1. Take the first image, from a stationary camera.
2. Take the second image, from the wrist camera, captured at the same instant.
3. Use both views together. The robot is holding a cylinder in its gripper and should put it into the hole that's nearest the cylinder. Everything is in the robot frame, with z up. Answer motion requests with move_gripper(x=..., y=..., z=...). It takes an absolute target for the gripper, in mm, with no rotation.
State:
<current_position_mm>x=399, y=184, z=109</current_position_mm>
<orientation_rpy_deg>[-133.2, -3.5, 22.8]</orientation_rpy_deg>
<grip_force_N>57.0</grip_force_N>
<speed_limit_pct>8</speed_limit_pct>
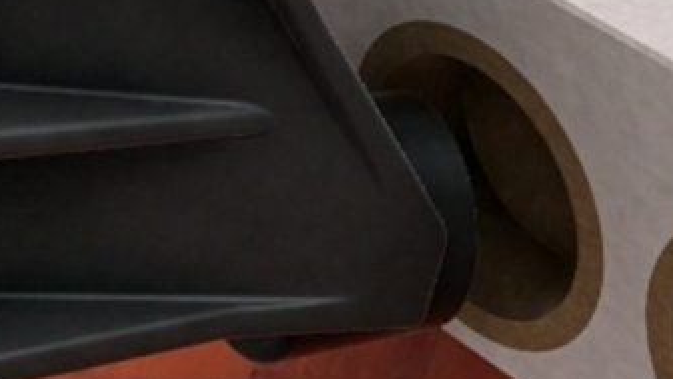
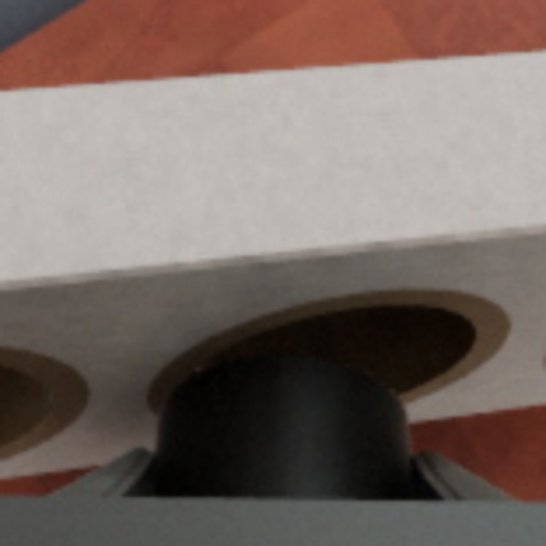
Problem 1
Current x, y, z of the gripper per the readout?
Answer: x=399, y=184, z=109
